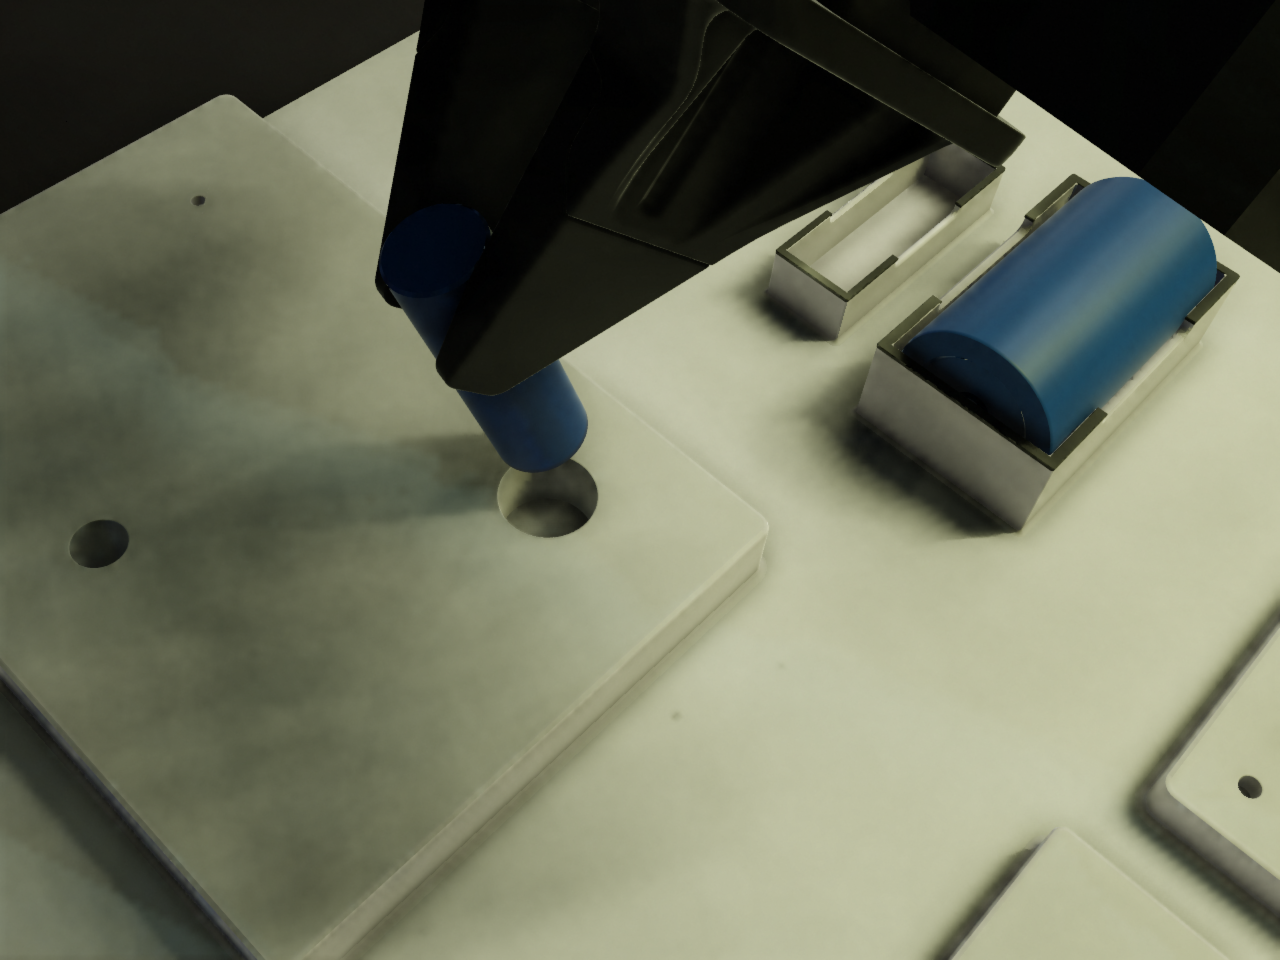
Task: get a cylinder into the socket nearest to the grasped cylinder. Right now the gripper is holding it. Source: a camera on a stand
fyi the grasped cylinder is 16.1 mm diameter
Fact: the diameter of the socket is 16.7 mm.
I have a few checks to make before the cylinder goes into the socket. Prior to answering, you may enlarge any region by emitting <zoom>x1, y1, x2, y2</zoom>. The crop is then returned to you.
<zoom>300, 120, 760, 580</zoom>
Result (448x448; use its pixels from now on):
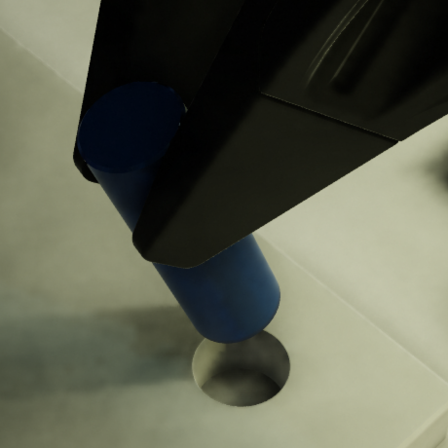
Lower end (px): (235, 303)
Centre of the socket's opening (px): (241, 364)
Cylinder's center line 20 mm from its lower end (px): (197, 239)
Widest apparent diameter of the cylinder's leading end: 94 px
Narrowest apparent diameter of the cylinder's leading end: 76 px
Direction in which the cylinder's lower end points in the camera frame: [0.24, 0.48, 0.84]
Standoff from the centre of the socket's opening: 10 mm
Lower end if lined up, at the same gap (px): (241, 333)
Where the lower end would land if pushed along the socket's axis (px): (235, 336)
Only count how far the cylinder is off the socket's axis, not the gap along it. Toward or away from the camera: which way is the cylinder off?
Away from the camera
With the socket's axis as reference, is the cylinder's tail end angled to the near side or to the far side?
Near side
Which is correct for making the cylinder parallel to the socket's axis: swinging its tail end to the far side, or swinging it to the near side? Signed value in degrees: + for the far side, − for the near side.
5
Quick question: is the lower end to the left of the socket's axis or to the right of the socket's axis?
Left
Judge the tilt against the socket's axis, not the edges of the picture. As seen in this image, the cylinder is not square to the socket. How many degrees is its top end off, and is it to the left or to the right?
18 degrees, to the left
